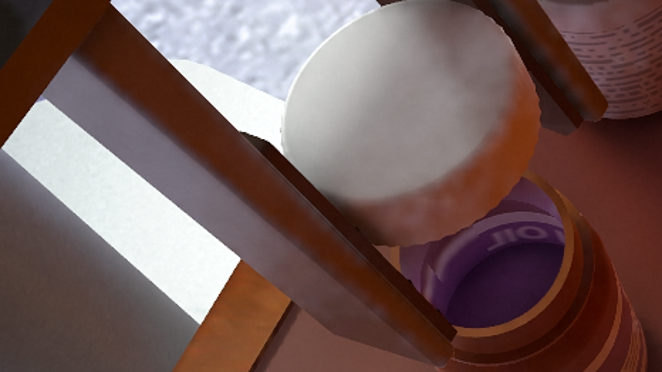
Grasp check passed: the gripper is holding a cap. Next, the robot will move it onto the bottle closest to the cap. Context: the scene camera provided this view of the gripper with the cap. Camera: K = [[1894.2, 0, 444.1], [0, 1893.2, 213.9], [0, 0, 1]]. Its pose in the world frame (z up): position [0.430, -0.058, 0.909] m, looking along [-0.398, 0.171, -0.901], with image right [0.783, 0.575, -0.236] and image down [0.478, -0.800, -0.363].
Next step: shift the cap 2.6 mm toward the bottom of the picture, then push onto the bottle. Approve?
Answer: No. Tilt the cap's back end 6.4° right and 10.8° toward the bottom of the picture, pivoting on its lower end. Then make that move, and guide it straight on.

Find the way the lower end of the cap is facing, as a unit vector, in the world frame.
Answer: [0.20, -0.08, -0.98]

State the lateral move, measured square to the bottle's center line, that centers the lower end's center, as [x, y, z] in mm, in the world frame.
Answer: [1.7, -1.9, 0.0]

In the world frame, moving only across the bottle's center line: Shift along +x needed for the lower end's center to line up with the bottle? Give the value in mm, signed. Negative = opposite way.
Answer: +1.7

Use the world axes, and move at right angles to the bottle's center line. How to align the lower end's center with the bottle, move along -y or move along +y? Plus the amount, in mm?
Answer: 1.9 mm -y

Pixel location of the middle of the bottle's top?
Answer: (481, 247)

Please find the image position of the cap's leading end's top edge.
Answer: (429, 39)

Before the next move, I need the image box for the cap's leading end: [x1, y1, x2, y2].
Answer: [306, 37, 540, 247]

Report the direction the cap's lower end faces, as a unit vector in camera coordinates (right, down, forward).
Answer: [0.34, 0.52, 0.79]

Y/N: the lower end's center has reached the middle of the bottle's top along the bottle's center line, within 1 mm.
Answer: No

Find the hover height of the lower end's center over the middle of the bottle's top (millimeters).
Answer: 39.1

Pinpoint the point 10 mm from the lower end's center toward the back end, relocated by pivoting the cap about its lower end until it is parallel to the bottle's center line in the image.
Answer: (403, 111)

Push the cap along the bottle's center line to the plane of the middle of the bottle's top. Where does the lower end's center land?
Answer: (479, 233)
